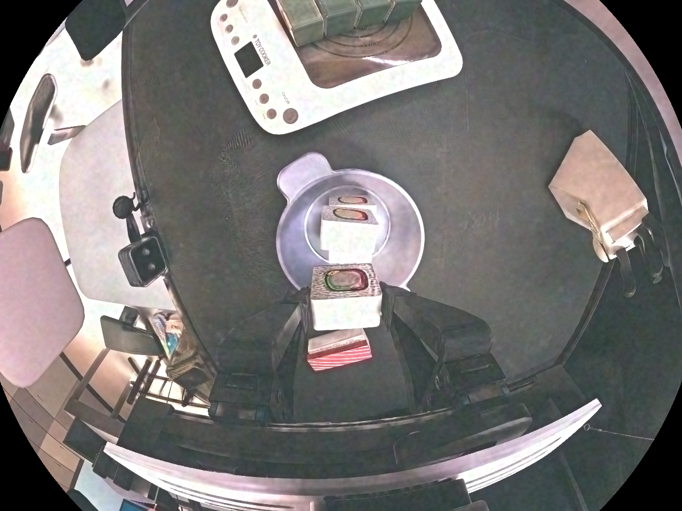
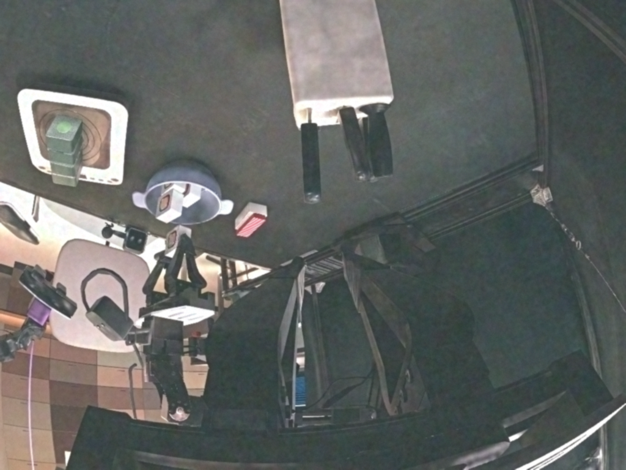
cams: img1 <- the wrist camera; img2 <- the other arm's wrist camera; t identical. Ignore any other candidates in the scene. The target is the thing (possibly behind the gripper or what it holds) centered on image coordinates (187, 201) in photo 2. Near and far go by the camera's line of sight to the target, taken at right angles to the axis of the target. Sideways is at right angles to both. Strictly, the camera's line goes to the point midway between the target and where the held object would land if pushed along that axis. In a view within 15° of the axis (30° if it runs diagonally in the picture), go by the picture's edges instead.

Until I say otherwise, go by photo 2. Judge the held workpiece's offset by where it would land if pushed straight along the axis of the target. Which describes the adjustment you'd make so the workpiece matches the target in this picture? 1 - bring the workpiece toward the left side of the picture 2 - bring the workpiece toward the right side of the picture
2
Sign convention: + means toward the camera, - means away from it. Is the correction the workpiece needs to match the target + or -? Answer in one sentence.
The correction is +.
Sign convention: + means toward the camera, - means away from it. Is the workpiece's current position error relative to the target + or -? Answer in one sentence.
The error is -.
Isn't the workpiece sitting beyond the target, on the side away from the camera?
Yes
